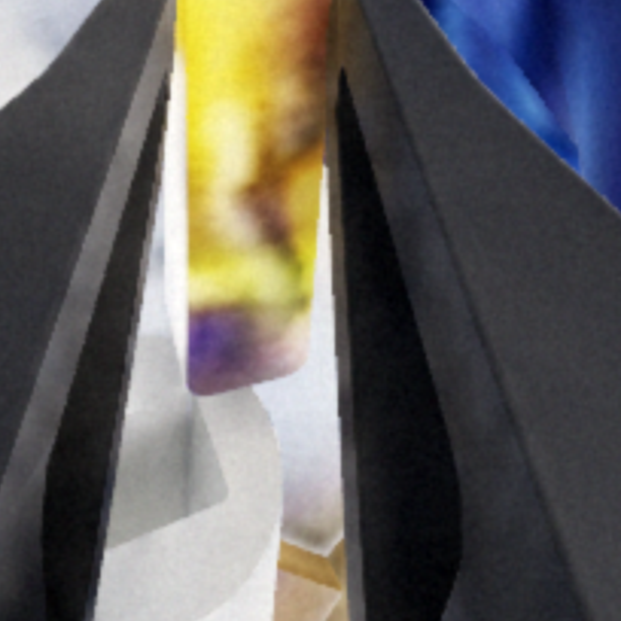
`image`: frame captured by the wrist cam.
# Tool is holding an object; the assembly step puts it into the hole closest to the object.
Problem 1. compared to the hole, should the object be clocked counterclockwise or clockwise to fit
counterclockwise

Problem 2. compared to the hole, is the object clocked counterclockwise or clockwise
clockwise

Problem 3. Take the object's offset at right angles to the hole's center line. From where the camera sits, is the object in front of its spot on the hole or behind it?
behind

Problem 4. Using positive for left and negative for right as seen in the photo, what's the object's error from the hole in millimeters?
-11.9 mm
